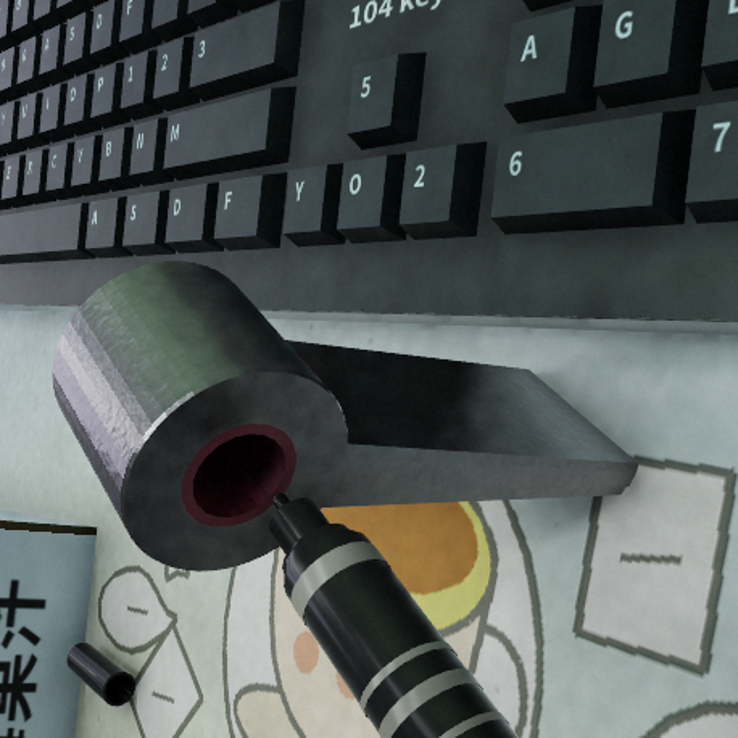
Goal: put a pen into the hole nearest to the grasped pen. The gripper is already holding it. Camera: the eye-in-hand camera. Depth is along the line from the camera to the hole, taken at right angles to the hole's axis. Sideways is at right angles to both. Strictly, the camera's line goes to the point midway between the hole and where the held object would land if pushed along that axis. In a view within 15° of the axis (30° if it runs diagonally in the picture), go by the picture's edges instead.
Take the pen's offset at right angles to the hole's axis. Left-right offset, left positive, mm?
-3 mm
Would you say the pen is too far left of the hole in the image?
No
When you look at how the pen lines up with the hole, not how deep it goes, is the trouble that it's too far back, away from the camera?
Yes
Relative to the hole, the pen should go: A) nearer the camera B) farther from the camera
A
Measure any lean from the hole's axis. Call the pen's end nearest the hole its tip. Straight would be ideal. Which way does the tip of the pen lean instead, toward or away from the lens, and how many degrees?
Toward the lens, 9°
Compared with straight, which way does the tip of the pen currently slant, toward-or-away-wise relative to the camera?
Toward the camera
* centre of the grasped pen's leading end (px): [276, 495]
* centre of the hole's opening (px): [239, 476]
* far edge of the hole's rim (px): [260, 505]
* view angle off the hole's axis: 45°
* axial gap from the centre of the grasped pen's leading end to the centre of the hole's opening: 3 mm
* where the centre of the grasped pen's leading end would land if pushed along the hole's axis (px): [268, 483]
